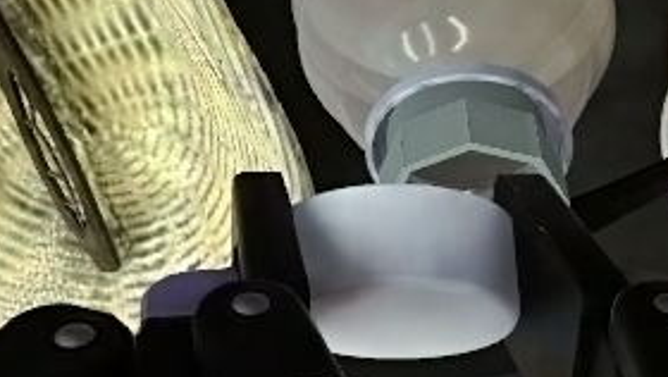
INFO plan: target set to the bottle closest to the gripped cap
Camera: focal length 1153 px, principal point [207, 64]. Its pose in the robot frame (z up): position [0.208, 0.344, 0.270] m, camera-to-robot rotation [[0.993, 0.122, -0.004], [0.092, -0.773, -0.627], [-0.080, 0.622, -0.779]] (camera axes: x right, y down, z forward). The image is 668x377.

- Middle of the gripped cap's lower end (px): [392, 231]
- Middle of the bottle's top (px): [475, 211]
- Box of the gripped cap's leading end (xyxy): [273, 182, 514, 272]
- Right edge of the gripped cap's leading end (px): [515, 227]
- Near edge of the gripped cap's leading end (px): [380, 182]
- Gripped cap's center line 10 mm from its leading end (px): [394, 298]
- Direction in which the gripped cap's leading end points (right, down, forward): [0.05, -0.87, 0.50]
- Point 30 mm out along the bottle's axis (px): [497, 371]
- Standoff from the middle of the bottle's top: 12.9 mm
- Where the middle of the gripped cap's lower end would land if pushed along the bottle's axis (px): [388, 168]
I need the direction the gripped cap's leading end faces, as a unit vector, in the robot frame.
[-0.06, 0.36, -0.93]
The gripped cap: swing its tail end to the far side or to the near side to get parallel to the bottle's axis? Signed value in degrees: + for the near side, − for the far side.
21.4
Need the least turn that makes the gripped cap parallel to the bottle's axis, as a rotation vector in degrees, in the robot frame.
[-21, -3, 0]
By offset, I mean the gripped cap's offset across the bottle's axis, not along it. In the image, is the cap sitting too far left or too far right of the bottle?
Left
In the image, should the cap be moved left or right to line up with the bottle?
Right
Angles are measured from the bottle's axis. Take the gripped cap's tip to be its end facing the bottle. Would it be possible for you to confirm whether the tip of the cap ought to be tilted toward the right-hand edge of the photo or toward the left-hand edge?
It ought to be tilted toward the left-hand edge.
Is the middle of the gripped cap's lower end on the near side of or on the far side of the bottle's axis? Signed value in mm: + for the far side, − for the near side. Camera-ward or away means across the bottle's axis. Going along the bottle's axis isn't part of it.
-10.6
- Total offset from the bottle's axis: 16.3 mm
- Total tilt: 21.6 degrees
